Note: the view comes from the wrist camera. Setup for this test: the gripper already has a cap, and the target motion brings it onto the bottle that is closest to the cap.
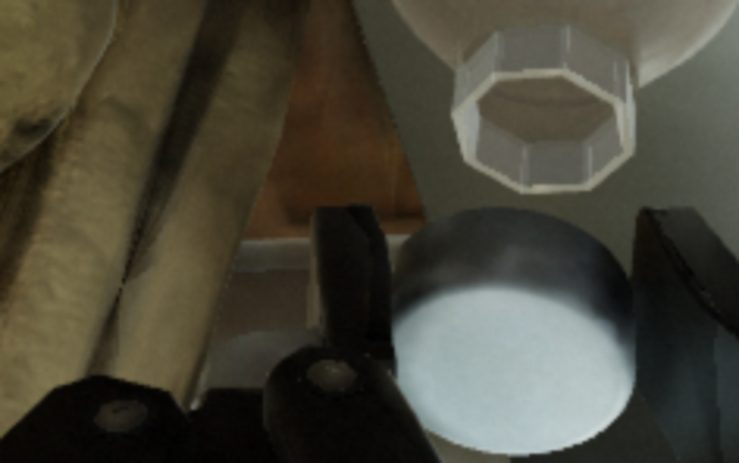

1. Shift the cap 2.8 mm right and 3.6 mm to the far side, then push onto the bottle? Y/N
No. That move goes the wrong way. Swing the cap's rear end 7 degrees to the far side, pivoting on its leading end. Move the cap 2.8 mm right and 3.6 mm to the near side. Then guide it straight on.
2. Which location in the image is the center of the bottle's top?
(541, 133)
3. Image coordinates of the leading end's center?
(506, 297)
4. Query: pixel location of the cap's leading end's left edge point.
(385, 283)
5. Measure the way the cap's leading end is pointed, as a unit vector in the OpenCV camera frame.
[0.23, -0.55, 0.80]
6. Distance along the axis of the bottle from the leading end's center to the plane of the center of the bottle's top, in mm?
26.0 mm
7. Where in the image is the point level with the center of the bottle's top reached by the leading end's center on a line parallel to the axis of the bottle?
(519, 150)
